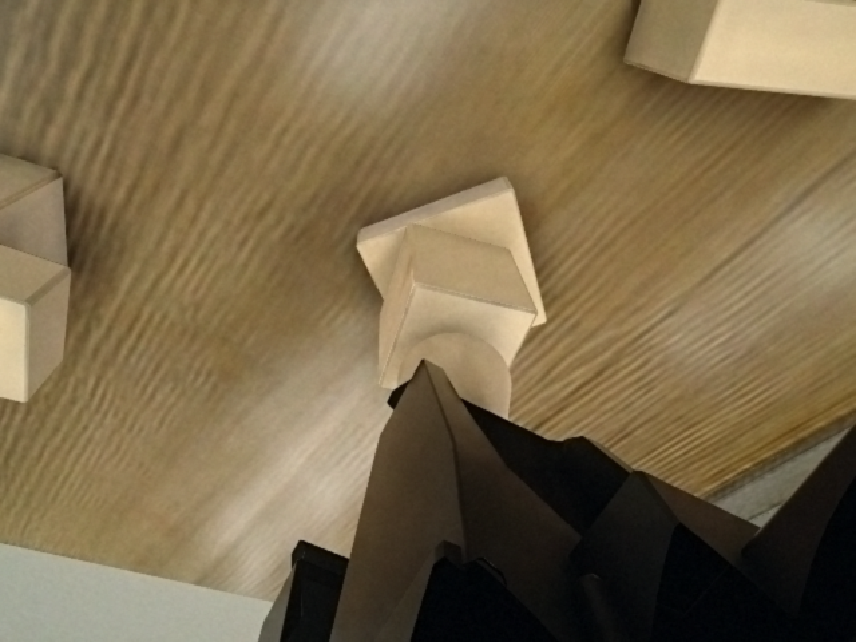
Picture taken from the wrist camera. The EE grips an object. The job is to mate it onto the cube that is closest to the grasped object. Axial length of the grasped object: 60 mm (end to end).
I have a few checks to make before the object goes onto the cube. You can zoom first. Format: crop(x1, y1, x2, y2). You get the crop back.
crop(220, 210, 570, 560)
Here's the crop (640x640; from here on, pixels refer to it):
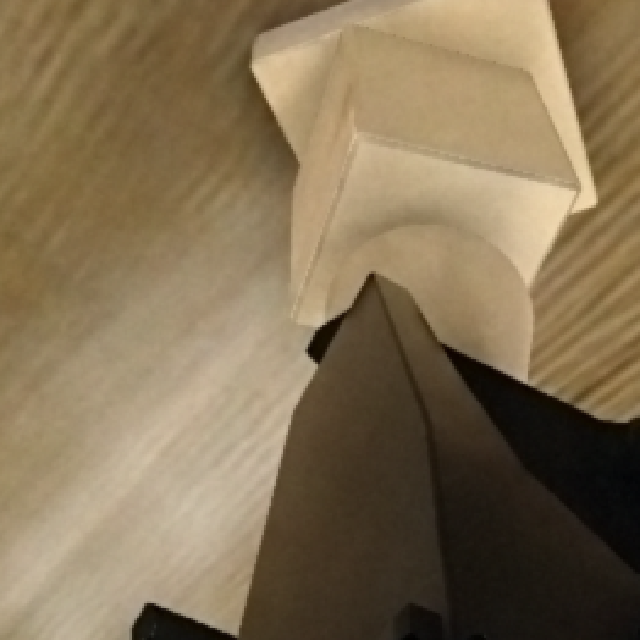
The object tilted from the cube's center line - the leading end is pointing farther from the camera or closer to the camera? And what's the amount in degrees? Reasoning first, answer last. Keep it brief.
Leading end at (427, 319)
10 mm back along its center line: (426, 362)
If it were straight, that would be at (439, 385)
The difference has a component of 20.7 px closer to the camera
At about 6.28 px/mm, that's 20.7 / 6.28 = 3.3 mm
Its tail end leans asin(3.3 / 10) = 19° that way, so its leading end points farther from the camera
Answer: Farther, 19°
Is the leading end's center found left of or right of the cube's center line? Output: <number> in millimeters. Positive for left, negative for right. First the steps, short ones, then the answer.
Leading end at (427, 319), cube at (430, 260)
Gap along the axis ≈ 9.4 mm
Pushed straight on, it lands at (418, 266)
Its miss has a component of 13.1 px left
Scale that way ≈ 7.93 px/mm
Offset = 13.1 / 7.93 = 1.7 mm
Answer: 1.7
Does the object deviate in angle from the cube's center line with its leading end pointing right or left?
Right
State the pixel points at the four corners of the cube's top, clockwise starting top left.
(353, 133), (589, 186), (492, 361), (287, 327)
